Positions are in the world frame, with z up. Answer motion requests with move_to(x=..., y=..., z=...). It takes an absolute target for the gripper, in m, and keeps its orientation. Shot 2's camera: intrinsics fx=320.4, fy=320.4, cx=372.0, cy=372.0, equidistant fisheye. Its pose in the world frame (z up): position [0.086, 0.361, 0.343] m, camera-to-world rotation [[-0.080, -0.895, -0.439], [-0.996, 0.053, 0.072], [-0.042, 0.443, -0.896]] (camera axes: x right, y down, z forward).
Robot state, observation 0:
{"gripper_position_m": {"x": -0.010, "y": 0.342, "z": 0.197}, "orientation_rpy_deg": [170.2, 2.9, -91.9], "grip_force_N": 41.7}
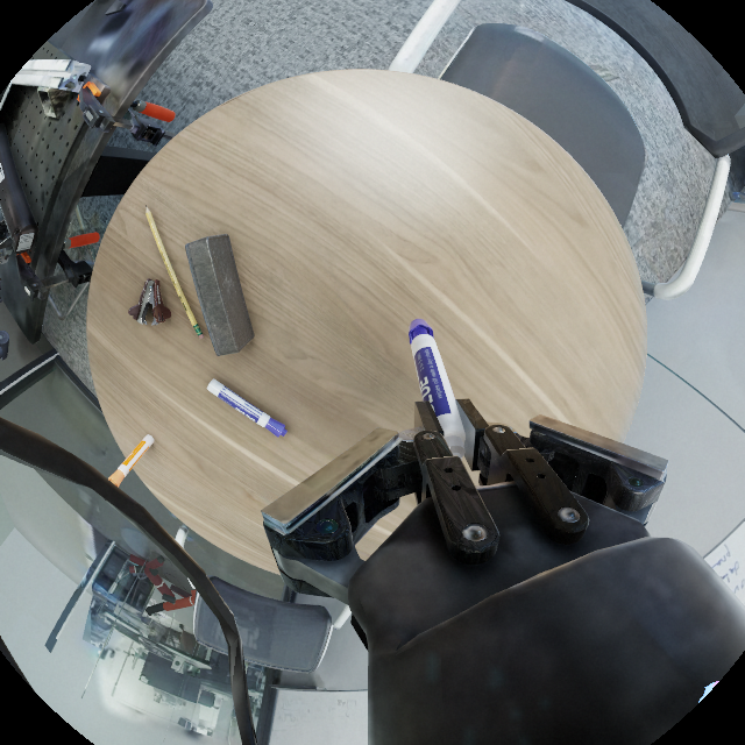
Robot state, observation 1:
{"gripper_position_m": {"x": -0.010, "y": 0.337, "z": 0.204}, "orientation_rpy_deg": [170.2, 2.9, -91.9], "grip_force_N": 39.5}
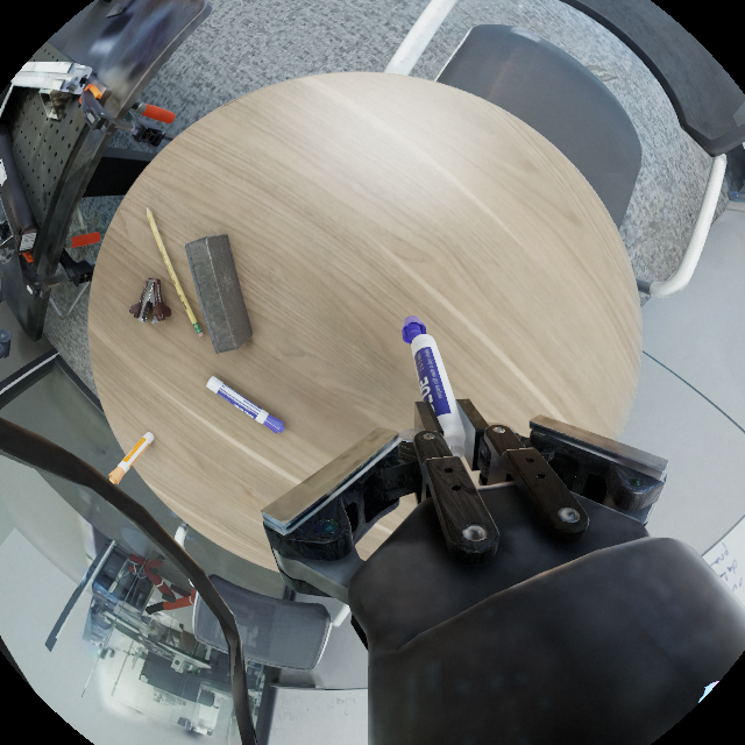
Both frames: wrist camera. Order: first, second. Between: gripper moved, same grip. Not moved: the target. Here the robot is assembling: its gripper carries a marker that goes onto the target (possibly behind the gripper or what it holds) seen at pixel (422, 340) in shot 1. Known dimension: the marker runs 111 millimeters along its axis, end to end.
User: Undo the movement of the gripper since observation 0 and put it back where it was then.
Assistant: move_to(x=-0.010, y=0.342, z=0.197)
